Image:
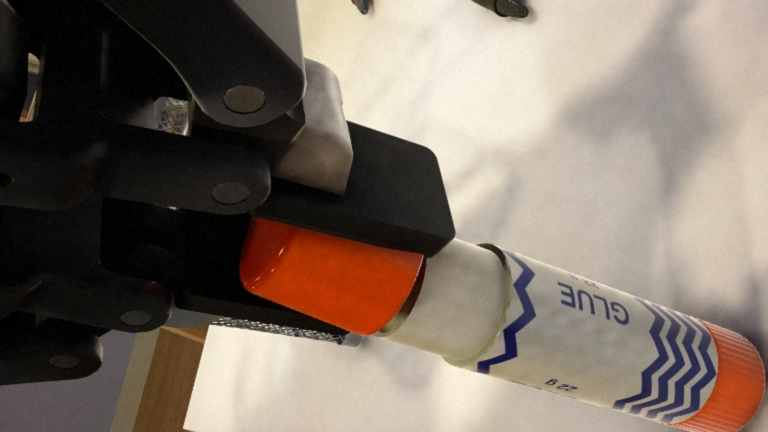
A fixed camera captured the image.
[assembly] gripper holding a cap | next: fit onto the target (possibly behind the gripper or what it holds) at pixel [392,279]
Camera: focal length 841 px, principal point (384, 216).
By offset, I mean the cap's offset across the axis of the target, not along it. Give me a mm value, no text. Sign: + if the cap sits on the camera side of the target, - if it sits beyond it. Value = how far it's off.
4.7
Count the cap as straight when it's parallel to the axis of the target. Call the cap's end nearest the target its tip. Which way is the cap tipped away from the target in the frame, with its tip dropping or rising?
dropping
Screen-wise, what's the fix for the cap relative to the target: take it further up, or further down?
Take it further down on the screen.
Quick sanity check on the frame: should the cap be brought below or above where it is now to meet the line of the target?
Below
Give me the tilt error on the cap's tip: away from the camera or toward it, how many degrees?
Toward the camera, 3°
